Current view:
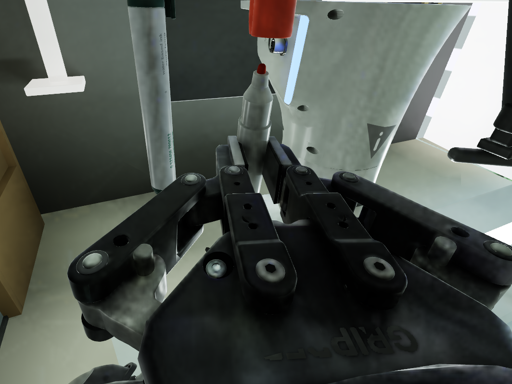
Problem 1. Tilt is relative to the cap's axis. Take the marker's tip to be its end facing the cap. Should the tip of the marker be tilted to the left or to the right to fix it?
The tip should be tilted to the left.
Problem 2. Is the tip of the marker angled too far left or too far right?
Too far right
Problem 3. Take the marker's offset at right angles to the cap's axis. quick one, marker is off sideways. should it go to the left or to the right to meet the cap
to the right
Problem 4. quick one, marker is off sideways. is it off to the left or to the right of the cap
to the left
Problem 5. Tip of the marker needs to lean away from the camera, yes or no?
Yes
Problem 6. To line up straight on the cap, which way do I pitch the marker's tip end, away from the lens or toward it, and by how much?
Away from the lens, 11°
